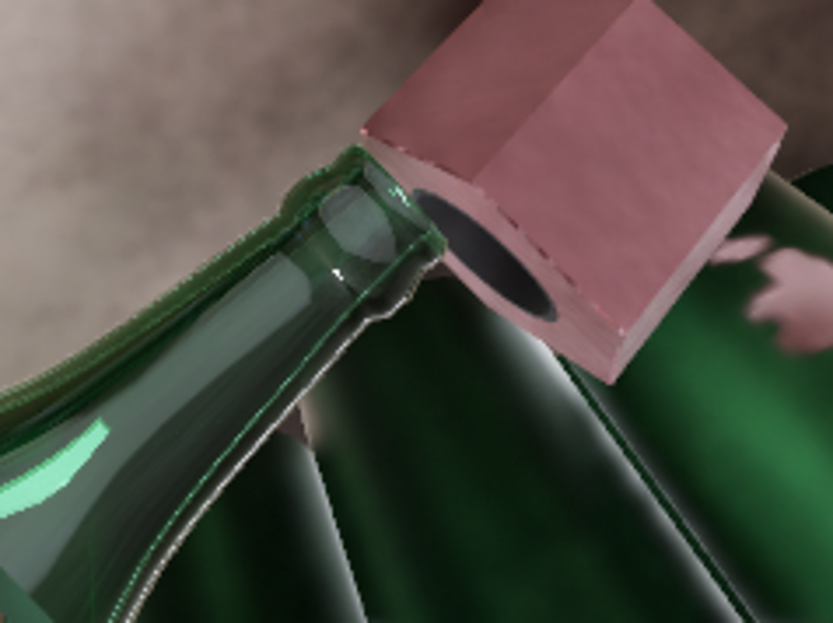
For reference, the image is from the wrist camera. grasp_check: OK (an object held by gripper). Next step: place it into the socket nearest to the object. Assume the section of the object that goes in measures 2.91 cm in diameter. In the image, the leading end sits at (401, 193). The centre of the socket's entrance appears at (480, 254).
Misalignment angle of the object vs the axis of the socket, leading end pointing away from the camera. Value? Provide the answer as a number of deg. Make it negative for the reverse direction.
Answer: -9
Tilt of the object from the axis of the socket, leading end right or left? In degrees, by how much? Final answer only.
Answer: 6° right
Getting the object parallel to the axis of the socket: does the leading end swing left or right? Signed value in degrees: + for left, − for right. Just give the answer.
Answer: 6
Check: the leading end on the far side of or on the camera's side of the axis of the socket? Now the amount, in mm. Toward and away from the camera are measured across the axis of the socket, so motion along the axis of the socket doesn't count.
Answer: Can't tell exactly from this view: somewhere between 9 mm to the camera's side and 3 mm to the far side. A closer look or another angle would help.
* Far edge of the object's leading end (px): (401, 199)
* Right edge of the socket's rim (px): (547, 316)
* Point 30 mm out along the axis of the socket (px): (372, 378)
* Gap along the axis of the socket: 3 mm
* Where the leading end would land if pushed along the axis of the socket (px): (410, 183)
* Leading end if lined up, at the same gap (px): (471, 264)
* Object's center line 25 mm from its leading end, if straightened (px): (310, 291)
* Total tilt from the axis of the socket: 11°
